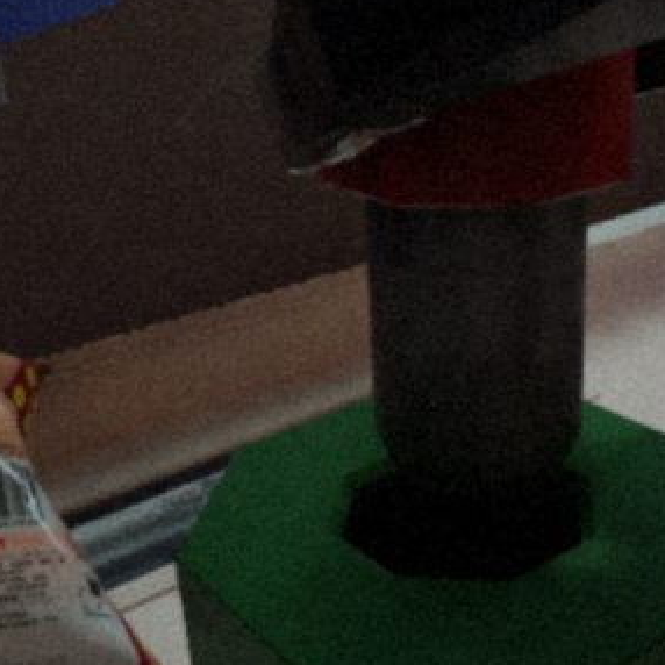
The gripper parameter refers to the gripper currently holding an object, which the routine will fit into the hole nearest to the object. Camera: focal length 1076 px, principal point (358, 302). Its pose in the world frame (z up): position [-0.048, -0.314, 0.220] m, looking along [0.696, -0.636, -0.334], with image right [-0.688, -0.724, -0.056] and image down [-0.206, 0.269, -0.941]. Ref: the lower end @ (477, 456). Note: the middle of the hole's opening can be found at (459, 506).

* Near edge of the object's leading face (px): (479, 503)
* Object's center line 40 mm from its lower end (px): (474, 134)
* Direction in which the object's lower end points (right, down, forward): [0.05, 0.94, 0.35]
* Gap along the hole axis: 2.2 mm
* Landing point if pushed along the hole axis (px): (477, 472)
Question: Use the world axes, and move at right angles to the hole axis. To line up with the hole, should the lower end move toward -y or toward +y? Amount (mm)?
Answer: +y, 7.5 mm
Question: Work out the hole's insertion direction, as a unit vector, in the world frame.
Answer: [0.00, 0.00, -1.00]
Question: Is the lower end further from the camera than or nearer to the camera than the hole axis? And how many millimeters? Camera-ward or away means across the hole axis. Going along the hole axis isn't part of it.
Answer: Further, 8.0 mm
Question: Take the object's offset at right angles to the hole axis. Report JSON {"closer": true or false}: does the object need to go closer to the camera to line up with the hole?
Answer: {"closer": true}
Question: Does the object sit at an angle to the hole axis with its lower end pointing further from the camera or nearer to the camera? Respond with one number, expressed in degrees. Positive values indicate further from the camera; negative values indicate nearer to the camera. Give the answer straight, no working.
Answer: 1
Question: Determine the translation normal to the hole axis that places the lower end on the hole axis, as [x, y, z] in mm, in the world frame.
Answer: [-3.6, 7.5, 0.0]
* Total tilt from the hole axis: 1 deg
